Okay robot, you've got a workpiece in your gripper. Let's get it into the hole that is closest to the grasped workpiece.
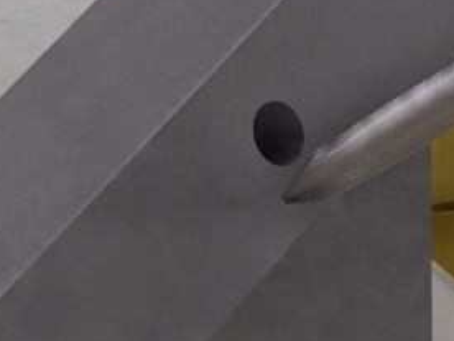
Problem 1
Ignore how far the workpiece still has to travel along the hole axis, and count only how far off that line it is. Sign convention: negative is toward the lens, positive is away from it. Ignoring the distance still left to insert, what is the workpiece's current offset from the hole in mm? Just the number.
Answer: -4
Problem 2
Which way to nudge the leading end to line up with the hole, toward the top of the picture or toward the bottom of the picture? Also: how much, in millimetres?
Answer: up, 7 mm
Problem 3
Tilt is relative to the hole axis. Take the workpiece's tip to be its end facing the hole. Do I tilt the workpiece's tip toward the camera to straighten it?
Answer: No.
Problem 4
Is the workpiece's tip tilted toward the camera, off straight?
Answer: Yes.
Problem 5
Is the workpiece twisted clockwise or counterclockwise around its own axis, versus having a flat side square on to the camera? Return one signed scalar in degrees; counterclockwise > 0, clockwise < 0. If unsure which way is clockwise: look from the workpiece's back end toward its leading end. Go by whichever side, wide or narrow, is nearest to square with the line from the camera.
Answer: 16
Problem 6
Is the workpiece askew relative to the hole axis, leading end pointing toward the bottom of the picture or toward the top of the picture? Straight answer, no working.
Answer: down
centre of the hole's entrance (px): [278, 133]
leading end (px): [284, 199]
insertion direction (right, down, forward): [-0.60, 0.23, 0.76]
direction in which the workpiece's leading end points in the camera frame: [-0.72, 0.50, 0.48]
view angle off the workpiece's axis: 60 deg
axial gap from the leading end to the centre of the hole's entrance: 3 mm
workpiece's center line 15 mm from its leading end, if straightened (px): [377, 176]
